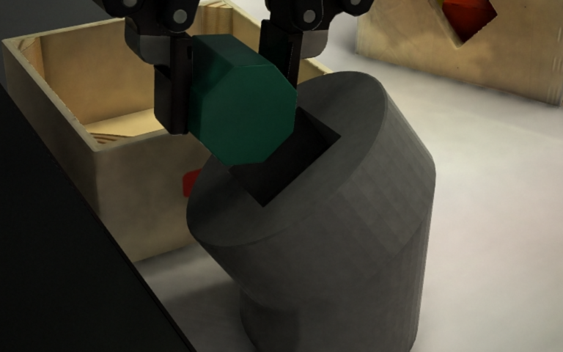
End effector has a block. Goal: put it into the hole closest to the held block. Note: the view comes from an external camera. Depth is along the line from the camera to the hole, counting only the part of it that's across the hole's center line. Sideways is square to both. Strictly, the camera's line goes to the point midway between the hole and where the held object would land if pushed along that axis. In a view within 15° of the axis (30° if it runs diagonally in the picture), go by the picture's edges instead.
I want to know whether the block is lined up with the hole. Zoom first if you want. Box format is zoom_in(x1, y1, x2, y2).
zoom_in(130, 20, 390, 280)
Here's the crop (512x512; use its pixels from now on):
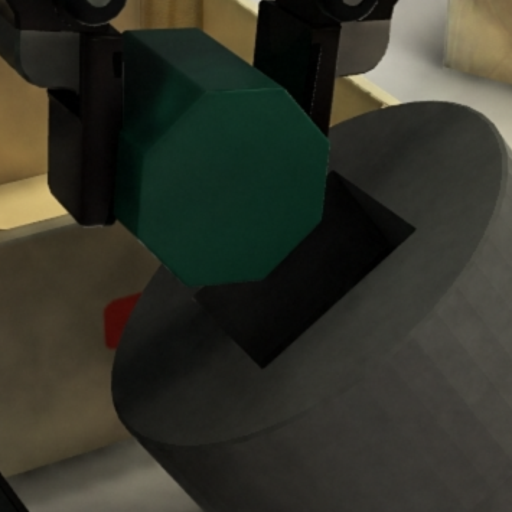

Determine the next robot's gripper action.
Tilt the block's rear end 3 degrees to the right and 7 degrees away from the viewer, pivoting on its leading end. Shift the block 1.2 mm to the right and 4.4 mm toward the viewer. Then guide it straight in.

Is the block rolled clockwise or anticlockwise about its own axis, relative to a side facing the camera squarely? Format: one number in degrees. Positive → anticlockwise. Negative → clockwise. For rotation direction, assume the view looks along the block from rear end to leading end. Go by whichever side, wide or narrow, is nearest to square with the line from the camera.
4

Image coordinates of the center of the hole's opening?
[299, 264]

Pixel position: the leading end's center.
[249, 213]

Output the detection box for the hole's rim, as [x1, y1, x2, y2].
[190, 169, 419, 369]

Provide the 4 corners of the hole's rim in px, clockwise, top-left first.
[190, 297], [332, 169], [419, 228], [262, 369]

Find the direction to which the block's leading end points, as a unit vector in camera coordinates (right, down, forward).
[0.56, 0.59, 0.59]

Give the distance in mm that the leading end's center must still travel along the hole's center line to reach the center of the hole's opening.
13.3 mm
